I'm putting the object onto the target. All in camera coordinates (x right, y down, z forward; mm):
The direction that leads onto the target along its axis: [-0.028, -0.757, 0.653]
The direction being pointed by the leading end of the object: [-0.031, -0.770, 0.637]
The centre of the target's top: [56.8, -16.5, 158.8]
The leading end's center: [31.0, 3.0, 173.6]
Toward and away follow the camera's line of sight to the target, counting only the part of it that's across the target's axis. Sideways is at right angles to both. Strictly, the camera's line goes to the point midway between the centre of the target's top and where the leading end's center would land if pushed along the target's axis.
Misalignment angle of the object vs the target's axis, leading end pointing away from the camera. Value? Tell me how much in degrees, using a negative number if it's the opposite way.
-1
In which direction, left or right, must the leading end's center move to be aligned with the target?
Right
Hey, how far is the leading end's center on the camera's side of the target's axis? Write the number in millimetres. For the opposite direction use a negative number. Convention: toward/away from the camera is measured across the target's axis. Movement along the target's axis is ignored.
-13
